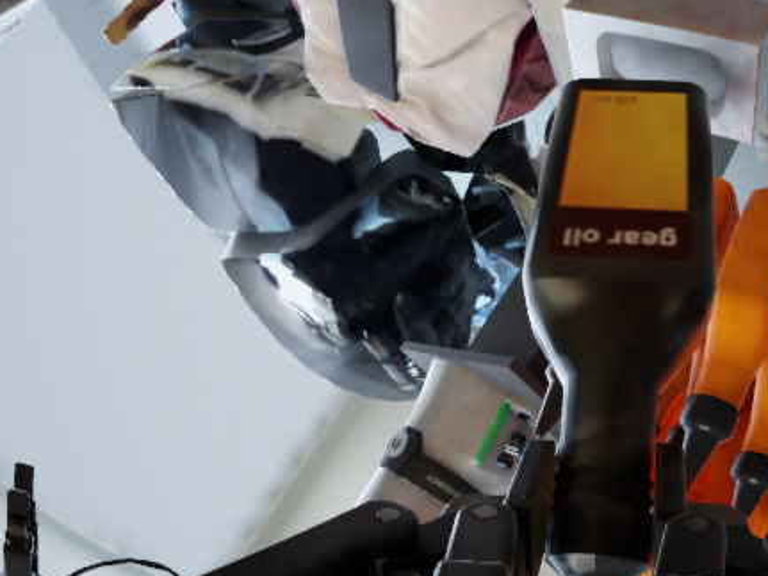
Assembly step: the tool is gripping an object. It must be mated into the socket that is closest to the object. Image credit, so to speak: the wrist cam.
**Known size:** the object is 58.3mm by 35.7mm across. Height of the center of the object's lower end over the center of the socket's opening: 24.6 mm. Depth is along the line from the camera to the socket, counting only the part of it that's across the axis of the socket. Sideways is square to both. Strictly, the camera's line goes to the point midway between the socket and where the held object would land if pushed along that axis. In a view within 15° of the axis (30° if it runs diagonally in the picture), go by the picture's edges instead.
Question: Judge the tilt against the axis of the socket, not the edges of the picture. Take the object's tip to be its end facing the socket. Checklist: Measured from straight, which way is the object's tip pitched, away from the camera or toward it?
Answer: The tip is pitched 13° away from the camera.

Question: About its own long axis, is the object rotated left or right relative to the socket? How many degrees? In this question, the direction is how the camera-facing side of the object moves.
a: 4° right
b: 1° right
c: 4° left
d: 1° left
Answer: a

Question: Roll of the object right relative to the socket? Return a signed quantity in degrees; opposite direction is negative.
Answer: 4

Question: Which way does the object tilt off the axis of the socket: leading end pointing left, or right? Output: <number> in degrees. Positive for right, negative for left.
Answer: -18

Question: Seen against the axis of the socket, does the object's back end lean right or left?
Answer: right

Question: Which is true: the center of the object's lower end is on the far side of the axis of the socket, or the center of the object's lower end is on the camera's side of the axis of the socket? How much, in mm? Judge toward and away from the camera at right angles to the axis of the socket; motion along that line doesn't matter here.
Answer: 0.6 mm to the far side

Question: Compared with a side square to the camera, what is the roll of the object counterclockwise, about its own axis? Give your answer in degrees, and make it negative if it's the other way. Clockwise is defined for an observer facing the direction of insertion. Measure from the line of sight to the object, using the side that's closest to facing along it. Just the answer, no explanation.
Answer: 4
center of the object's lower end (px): x=634, y=110
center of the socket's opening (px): x=659, y=75
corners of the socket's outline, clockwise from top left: x=593, y=27, x=726, y=54, x=723, y=123, x=601, y=94
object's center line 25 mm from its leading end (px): x=631, y=152
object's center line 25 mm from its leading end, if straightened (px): x=606, y=150
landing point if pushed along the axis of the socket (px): x=658, y=76
